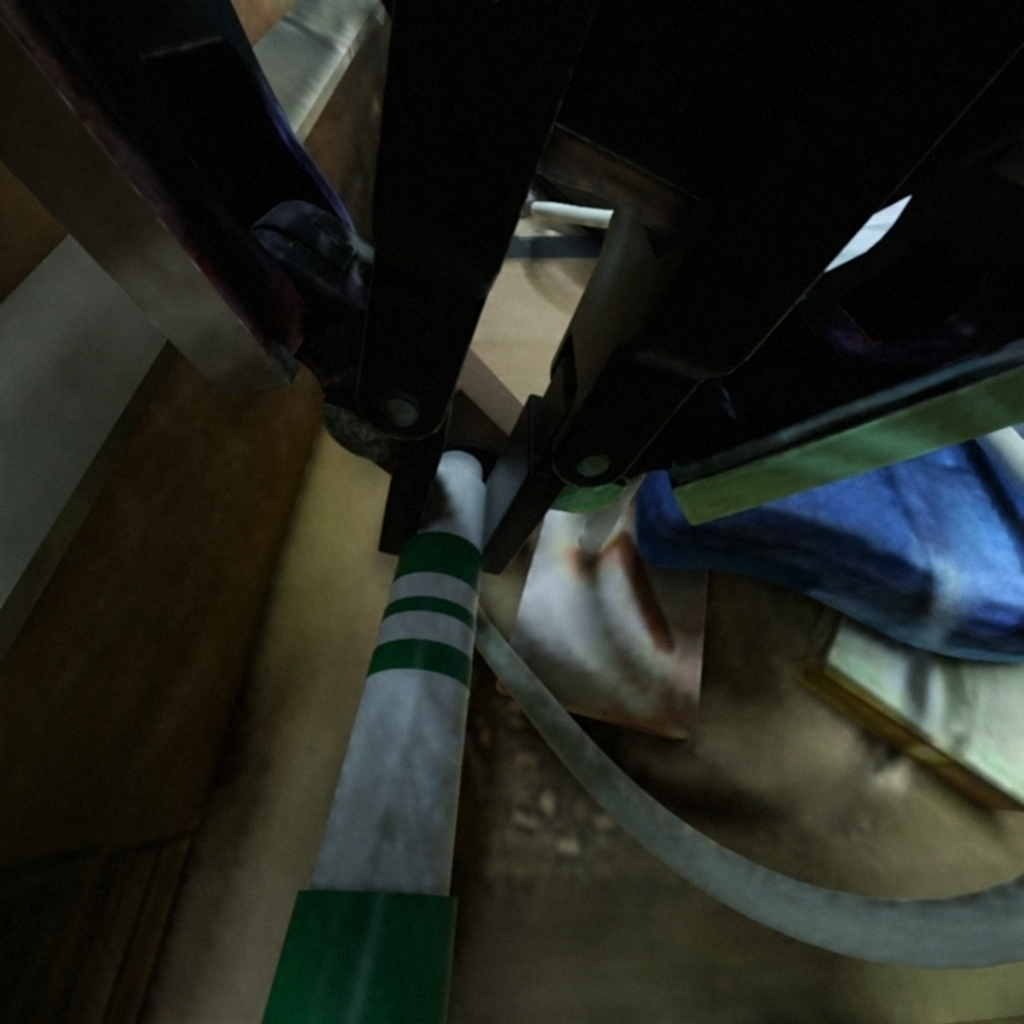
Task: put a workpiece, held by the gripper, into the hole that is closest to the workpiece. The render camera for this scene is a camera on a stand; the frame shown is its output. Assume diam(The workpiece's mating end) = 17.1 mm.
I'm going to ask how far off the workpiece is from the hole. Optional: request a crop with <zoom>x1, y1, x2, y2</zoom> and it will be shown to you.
<zoom>270, 300, 620, 650</zoom>
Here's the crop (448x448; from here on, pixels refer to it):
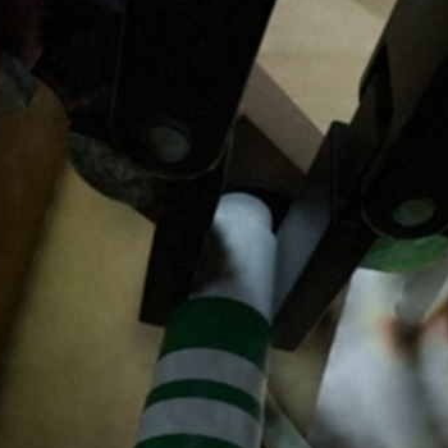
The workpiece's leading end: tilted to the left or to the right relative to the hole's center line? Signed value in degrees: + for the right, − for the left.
1
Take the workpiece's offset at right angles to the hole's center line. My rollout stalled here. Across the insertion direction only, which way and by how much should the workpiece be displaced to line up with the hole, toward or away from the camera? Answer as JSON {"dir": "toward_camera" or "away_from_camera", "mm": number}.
{"dir": "away_from_camera", "mm": 2.4}
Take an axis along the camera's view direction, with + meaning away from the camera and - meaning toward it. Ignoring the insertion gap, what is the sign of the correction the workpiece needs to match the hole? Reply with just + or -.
+
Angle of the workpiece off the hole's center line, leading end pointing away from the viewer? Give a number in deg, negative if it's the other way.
0
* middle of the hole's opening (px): (252, 223)
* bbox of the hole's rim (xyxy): [207, 186, 297, 255]
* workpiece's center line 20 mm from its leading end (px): (226, 290)
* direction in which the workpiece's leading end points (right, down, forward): [0.03, -0.72, 0.70]
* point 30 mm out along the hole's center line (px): (238, 336)
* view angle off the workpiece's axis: 41°
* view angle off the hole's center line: 41°
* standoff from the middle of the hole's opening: 1.9 mm
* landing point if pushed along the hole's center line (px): (241, 212)
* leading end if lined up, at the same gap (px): (251, 228)
